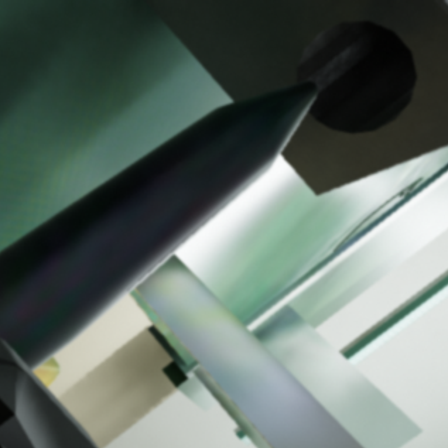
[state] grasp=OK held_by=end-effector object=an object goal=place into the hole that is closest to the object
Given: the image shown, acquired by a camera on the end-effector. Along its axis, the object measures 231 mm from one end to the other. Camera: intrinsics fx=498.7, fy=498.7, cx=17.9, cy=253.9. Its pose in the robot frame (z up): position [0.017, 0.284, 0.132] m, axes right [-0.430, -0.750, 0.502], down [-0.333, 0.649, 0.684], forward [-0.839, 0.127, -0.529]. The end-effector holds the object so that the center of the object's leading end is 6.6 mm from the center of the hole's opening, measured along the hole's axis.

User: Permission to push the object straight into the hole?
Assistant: No. Shift the object 4.3 mm down in the image and 2.2 mm toward the camera. Then push it straight in.
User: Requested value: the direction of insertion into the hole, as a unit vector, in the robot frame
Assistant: [-0.10, -1.00, 0.00]
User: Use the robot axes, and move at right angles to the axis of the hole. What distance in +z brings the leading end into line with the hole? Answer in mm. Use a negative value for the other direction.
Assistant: 4.8
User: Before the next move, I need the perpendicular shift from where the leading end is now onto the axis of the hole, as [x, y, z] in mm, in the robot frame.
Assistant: [0.1, 0.0, 4.8]
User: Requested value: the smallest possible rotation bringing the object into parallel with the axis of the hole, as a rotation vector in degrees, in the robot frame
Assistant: [1, 0, -1]
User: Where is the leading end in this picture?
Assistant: [307, 90]
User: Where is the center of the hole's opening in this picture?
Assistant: [348, 82]
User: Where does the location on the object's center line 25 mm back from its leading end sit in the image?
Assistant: [221, 156]
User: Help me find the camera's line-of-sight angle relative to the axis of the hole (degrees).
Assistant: 57
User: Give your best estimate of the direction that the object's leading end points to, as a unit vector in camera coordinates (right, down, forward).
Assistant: [0.79, -0.61, -0.06]
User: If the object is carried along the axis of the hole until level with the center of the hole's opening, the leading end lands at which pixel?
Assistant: [330, 72]
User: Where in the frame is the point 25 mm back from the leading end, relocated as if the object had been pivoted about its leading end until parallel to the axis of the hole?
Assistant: [222, 156]
